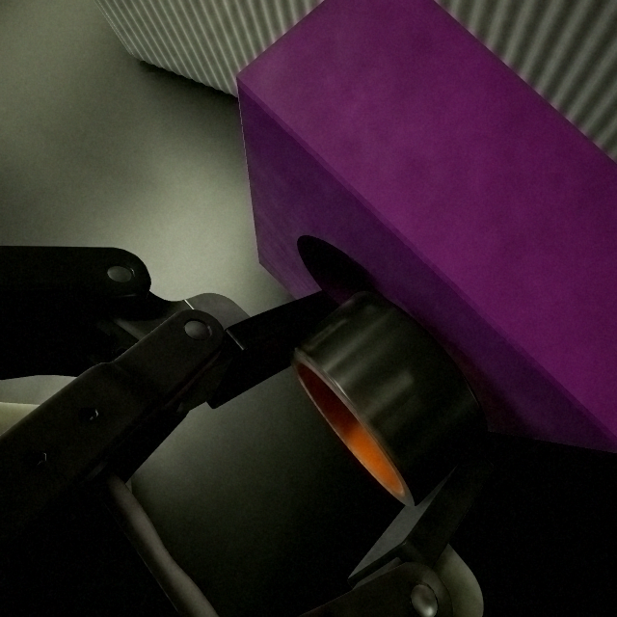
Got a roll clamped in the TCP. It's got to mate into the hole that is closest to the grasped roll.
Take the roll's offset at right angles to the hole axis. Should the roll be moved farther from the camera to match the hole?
Yes
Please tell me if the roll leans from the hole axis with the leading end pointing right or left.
right
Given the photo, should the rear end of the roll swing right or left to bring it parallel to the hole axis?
right
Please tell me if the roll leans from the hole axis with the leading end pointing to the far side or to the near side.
far side
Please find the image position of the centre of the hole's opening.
(366, 308)
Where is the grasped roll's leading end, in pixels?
(414, 366)
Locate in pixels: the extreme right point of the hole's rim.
(439, 376)
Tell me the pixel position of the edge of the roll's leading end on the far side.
(392, 379)
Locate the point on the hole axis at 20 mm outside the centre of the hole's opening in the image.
(314, 360)
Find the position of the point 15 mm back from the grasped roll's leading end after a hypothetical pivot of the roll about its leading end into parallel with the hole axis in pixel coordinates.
(373, 410)
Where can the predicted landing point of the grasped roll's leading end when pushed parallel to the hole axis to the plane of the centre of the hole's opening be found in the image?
(425, 354)
